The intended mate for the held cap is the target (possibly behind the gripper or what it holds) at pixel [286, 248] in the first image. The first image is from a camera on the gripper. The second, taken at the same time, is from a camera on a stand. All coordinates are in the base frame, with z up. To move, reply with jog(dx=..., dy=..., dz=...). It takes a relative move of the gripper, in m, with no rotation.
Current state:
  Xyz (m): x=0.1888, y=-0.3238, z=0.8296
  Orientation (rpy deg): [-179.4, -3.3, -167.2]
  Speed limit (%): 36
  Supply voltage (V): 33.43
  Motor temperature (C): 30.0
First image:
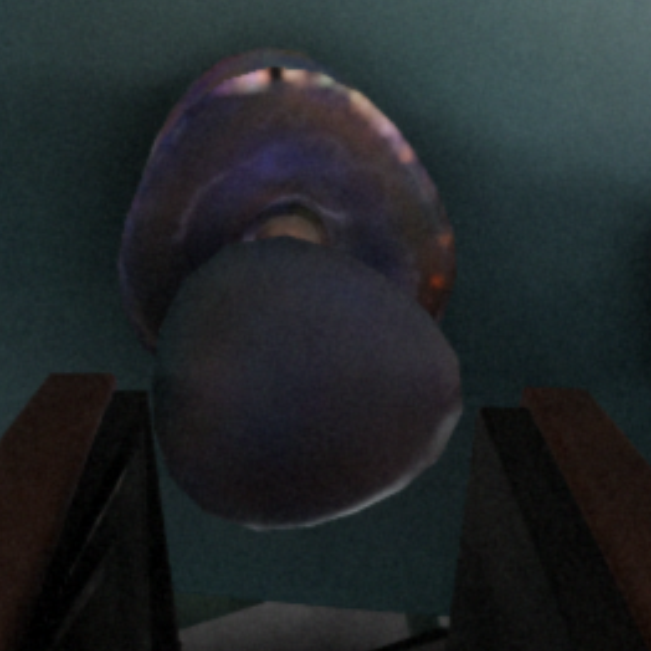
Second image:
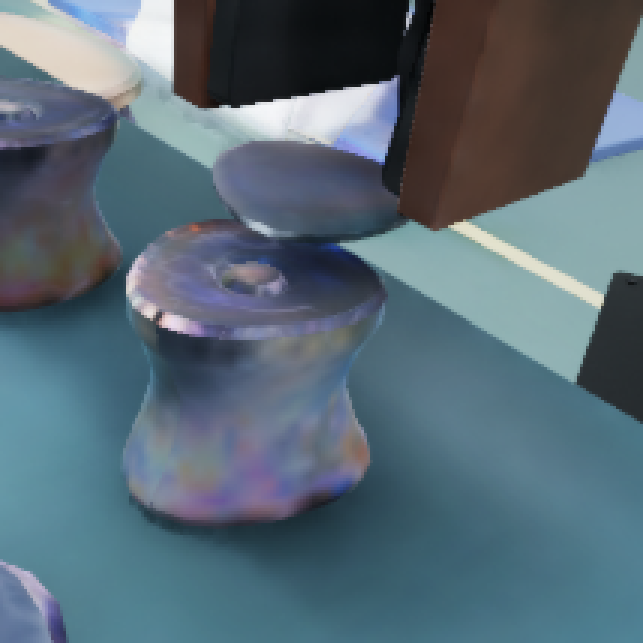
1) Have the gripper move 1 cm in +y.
jog(dx=0.0000, dy=0.0100, dz=0.0000)
